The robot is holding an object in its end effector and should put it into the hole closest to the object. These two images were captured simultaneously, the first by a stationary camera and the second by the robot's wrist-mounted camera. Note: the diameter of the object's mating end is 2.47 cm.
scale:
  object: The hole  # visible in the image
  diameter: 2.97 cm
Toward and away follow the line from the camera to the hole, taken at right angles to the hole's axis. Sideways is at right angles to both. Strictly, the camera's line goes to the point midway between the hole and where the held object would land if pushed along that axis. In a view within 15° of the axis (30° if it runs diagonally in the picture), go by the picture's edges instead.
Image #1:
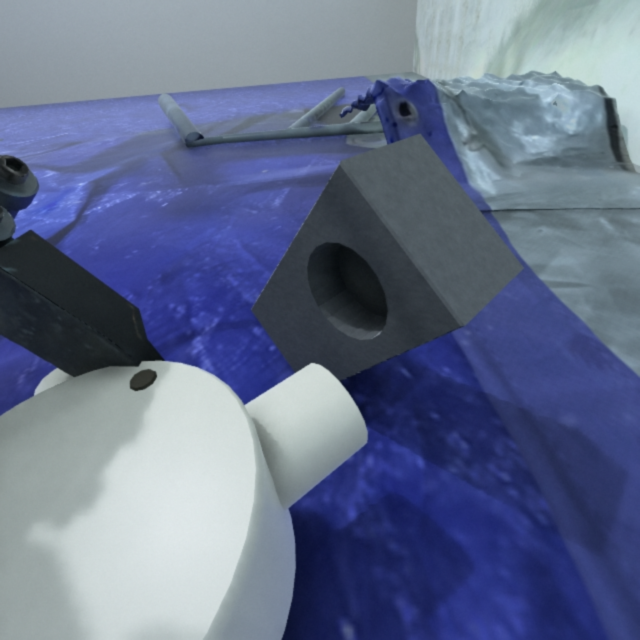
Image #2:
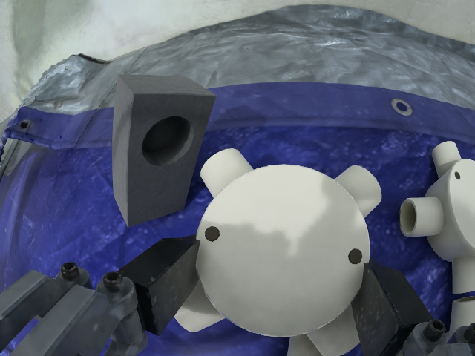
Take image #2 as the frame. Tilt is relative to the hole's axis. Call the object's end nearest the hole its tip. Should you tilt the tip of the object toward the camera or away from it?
away
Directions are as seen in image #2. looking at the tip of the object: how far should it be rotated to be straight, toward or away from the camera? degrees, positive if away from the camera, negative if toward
+4°
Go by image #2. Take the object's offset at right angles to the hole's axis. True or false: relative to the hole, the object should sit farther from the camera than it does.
False
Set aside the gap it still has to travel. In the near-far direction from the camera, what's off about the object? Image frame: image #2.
It's too far from the camera.
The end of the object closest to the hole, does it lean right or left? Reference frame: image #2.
It leans right.
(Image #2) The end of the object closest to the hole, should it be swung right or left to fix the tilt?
It should be swung left.
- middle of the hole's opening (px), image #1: (343, 293)
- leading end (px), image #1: (336, 402)
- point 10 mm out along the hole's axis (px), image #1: (318, 309)
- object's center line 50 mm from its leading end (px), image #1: (146, 539)
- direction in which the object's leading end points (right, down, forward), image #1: [0.80, -0.47, 0.38]
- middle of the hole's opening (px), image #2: (168, 142)
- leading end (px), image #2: (220, 164)
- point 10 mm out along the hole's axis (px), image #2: (177, 153)
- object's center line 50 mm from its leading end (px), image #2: (275, 243)
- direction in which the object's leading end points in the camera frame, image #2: [-0.53, -0.74, 0.42]
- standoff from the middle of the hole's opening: 18.9 mm
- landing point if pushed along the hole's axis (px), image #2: (201, 146)
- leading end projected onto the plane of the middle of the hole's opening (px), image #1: (381, 363)
